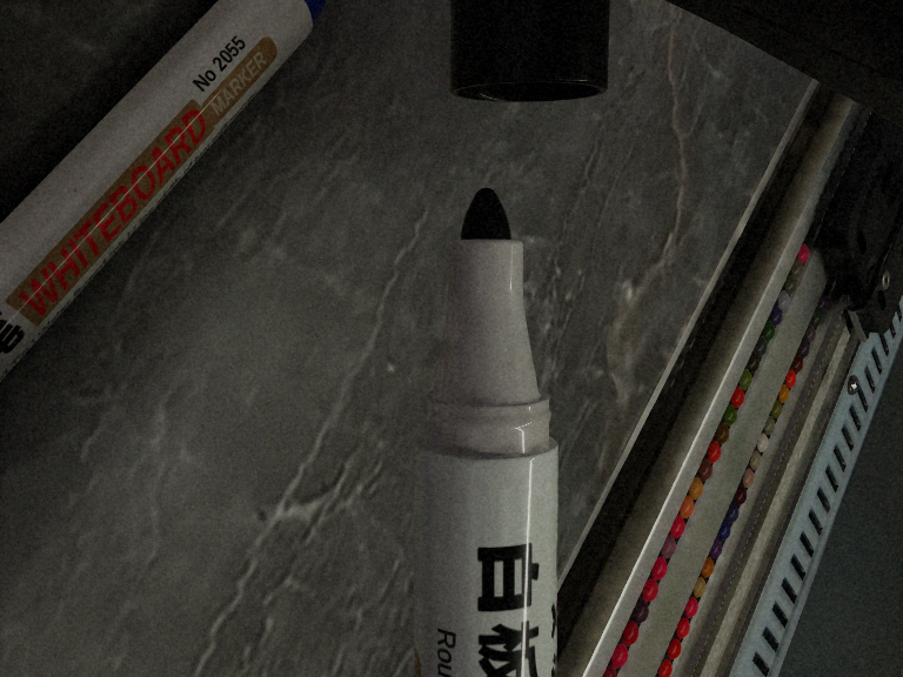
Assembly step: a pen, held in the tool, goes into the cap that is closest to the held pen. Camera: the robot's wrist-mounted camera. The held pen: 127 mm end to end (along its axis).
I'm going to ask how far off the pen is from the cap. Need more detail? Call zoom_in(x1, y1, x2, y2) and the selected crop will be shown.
zoom_in(190, 50, 740, 600)
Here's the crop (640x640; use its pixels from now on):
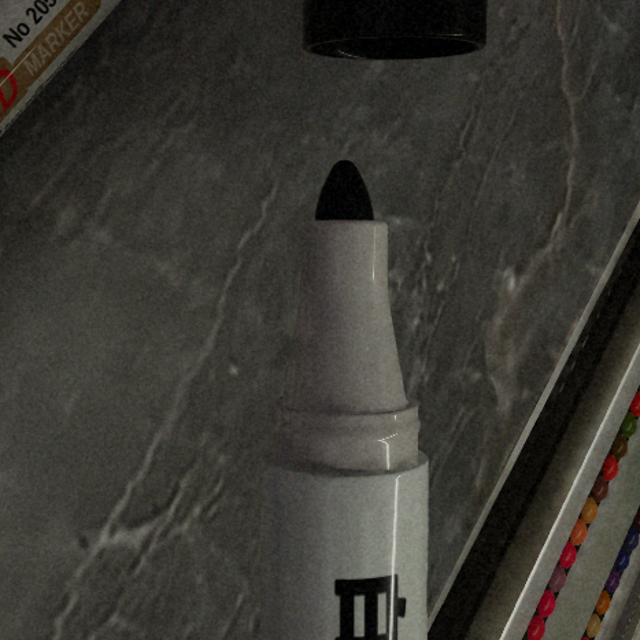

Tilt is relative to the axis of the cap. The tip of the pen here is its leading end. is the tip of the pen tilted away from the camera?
yes

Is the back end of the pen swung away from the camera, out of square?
No

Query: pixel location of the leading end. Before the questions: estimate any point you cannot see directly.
(344, 159)

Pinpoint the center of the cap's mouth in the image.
(393, 49)

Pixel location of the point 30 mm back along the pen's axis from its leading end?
(343, 530)

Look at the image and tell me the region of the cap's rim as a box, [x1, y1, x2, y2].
[314, 37, 474, 59]

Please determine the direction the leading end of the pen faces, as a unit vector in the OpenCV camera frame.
[0.00, -1.00, -0.10]

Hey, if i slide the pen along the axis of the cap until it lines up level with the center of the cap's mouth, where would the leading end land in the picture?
(344, 49)
